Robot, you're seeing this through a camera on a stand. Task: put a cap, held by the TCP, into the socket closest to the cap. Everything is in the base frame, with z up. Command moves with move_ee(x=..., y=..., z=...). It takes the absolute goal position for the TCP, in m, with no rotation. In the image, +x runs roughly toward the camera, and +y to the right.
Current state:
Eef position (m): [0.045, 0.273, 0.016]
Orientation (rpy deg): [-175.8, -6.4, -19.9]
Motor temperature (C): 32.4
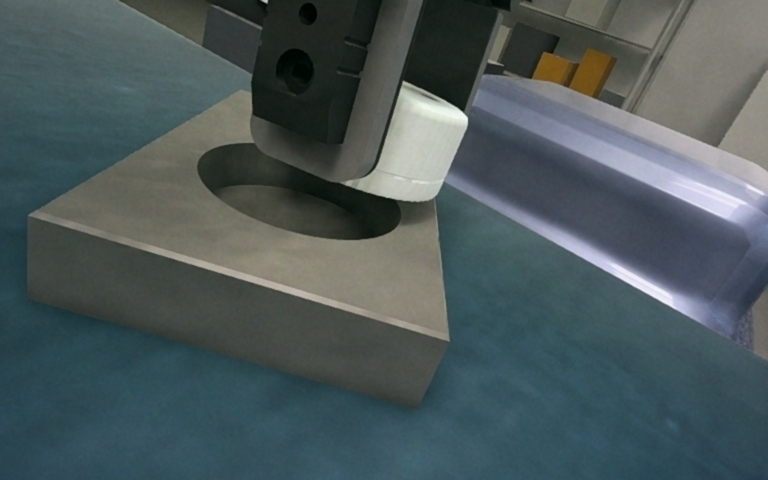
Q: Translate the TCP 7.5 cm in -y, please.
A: move_ee(x=0.045, y=0.198, z=0.016)

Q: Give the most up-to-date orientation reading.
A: [-175.8, -6.4, -19.9]
